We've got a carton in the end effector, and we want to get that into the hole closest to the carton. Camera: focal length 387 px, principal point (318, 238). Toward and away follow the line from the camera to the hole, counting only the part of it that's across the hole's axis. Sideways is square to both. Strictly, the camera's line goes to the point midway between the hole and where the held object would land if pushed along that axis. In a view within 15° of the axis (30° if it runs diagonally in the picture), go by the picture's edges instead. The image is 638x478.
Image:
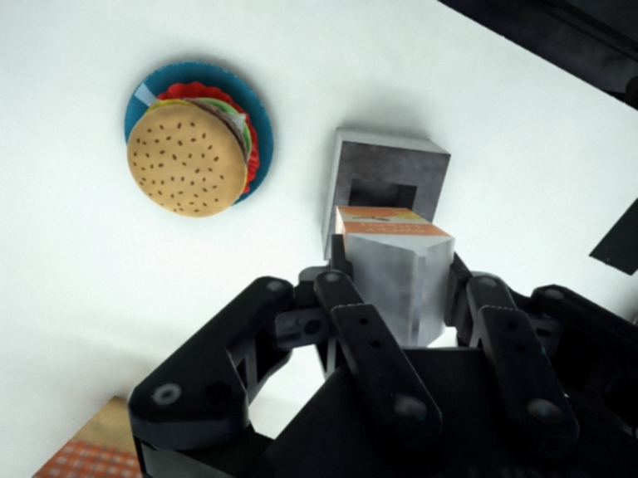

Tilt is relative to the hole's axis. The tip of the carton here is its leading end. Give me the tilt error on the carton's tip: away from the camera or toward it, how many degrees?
Away from the camera, 13°
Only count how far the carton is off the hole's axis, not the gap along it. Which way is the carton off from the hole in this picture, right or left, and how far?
Left, 11.3 mm
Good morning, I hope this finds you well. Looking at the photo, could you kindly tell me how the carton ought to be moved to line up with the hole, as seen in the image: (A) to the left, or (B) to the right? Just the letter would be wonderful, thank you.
B
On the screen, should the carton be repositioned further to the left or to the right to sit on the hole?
It should be repositioned further to the right.
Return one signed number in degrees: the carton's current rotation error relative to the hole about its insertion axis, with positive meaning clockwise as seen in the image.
-5
